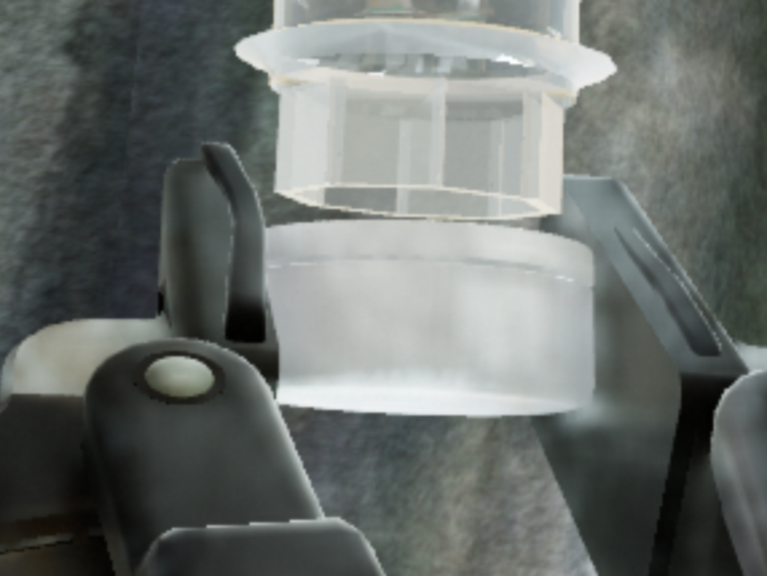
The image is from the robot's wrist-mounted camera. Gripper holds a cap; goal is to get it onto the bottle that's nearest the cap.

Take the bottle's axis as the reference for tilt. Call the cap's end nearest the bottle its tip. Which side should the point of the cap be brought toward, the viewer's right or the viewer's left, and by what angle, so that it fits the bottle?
The viewer's right, 2°
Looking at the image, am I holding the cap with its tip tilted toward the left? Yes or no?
Yes
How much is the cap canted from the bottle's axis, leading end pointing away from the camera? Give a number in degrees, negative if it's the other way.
3
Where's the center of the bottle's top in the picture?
(418, 203)
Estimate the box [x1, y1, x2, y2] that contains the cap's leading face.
[234, 218, 593, 273]
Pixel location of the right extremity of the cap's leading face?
(592, 254)
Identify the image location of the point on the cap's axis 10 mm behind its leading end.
(410, 374)
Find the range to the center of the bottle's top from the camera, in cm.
16.2 cm
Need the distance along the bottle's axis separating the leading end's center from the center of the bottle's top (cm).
0.39 cm
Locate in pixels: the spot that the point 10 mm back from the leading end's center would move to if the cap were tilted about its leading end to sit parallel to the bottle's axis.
(406, 374)
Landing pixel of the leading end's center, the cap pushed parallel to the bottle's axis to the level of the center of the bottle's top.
(413, 200)
